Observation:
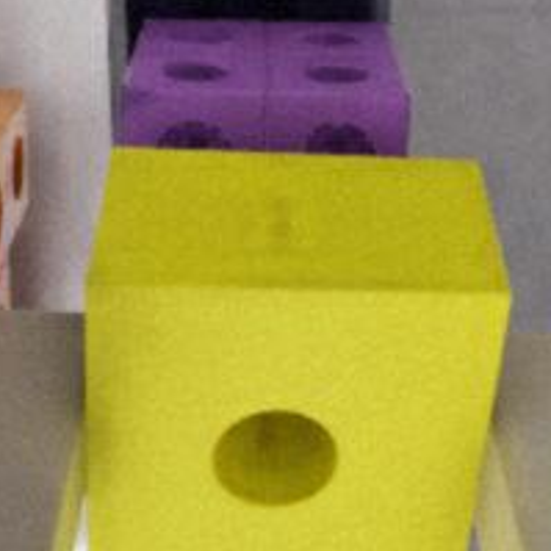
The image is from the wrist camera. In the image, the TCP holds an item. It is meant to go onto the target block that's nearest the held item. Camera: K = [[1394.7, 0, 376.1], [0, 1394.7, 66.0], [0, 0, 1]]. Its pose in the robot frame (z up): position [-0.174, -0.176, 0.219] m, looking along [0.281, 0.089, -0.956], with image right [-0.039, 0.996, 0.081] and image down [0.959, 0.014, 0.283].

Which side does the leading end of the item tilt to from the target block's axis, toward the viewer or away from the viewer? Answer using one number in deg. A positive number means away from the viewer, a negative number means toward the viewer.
-11.1

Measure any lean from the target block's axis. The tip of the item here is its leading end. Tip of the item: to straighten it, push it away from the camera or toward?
Away

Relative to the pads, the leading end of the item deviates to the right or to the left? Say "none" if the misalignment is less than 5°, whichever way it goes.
none

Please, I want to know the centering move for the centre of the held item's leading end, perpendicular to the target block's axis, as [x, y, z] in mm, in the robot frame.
[-0.1, -3.1, 0.0]

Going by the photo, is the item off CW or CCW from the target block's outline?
It's off 2.1° CW.

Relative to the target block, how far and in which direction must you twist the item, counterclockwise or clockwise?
Twist it 2.1° counterclockwise.

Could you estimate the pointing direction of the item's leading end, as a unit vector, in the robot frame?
[-0.19, 0.00, -0.98]

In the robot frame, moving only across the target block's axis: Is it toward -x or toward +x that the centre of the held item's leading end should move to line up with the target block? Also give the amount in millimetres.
0.1 mm -x

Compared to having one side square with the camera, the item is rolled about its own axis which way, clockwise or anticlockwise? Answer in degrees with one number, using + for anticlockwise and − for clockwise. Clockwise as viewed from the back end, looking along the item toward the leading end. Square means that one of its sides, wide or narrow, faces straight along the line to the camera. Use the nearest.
-4.1

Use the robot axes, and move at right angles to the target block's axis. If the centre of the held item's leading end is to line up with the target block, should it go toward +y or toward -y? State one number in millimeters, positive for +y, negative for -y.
-3.1

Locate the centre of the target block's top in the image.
(263, 283)

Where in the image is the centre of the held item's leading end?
(286, 310)

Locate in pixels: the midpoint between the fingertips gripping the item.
(283, 381)

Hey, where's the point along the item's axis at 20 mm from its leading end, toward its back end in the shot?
(287, 405)

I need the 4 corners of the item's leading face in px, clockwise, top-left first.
(111, 143), (479, 159), (437, 453), (110, 447)

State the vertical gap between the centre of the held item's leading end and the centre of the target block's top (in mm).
8.6

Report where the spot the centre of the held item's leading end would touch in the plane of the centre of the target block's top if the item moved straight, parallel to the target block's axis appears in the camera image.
(284, 283)

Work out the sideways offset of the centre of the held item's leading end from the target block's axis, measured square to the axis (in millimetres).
3.1
